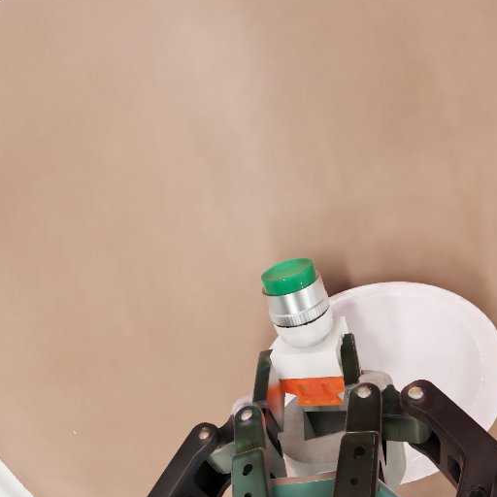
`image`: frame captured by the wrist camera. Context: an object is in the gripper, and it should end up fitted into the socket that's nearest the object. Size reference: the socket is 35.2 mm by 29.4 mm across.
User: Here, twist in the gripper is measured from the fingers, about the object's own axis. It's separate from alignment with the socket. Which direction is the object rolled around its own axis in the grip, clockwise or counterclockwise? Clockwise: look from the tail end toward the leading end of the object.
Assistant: clockwise

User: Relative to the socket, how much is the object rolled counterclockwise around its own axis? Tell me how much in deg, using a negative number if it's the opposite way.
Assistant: -18

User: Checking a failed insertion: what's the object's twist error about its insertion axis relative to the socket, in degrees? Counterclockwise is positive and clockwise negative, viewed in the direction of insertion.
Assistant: -18°

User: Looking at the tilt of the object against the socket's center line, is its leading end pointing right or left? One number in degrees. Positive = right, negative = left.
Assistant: 0

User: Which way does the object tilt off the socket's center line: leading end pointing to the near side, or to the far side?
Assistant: far side

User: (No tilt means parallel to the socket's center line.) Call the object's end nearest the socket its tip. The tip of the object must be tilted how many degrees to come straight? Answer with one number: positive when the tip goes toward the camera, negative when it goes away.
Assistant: +6°

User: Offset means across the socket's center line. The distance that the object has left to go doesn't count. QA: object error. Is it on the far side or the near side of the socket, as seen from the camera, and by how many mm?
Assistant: Far side, 5 mm

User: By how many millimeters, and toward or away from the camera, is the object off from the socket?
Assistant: 5 mm away from the camera.

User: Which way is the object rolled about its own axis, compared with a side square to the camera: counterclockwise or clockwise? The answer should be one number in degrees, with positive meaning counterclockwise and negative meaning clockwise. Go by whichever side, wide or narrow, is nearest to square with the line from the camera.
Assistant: -24

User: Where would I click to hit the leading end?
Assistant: (331, 404)

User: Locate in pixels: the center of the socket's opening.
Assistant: (334, 414)

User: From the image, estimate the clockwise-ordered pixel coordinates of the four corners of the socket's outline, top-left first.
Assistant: (302, 406), (360, 390), (369, 423), (304, 440)

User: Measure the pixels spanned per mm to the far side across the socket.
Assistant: 1.2

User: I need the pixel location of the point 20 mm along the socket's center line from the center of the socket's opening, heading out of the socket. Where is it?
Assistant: (324, 386)

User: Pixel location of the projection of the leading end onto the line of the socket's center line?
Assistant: (332, 410)

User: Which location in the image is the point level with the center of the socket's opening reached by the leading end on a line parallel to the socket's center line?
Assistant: (333, 409)
